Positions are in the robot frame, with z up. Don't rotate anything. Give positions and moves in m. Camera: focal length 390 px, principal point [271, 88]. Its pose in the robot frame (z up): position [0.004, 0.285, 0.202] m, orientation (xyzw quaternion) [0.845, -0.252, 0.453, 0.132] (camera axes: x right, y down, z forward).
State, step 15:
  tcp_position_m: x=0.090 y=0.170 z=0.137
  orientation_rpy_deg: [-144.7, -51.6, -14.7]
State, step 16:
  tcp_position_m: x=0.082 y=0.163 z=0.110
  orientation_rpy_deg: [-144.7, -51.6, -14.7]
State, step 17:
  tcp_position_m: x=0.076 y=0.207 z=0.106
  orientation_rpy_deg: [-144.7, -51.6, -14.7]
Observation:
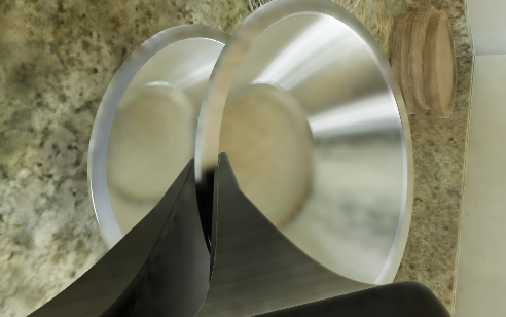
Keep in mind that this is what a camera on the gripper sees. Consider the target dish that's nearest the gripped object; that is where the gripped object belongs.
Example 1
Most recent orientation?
[-144.7, -51.6, -14.7]

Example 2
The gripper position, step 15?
x=0.090 y=0.170 z=0.137
